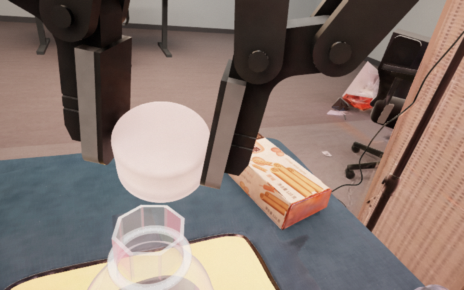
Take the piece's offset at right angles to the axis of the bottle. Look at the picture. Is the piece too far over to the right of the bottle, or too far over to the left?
right
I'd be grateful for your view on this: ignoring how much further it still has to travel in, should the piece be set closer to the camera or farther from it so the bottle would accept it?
closer
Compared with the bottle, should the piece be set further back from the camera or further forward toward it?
Further forward
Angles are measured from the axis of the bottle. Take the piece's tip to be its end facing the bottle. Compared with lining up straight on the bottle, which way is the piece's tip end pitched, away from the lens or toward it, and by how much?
Away from the lens, 21°
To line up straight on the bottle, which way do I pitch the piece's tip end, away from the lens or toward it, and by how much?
Toward the lens, 21°
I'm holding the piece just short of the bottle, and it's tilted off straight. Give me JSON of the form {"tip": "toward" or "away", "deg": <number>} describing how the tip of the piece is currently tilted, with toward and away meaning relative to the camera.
{"tip": "away", "deg": 21}
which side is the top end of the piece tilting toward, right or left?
left
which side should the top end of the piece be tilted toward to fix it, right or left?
right
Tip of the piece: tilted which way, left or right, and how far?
2° to the right
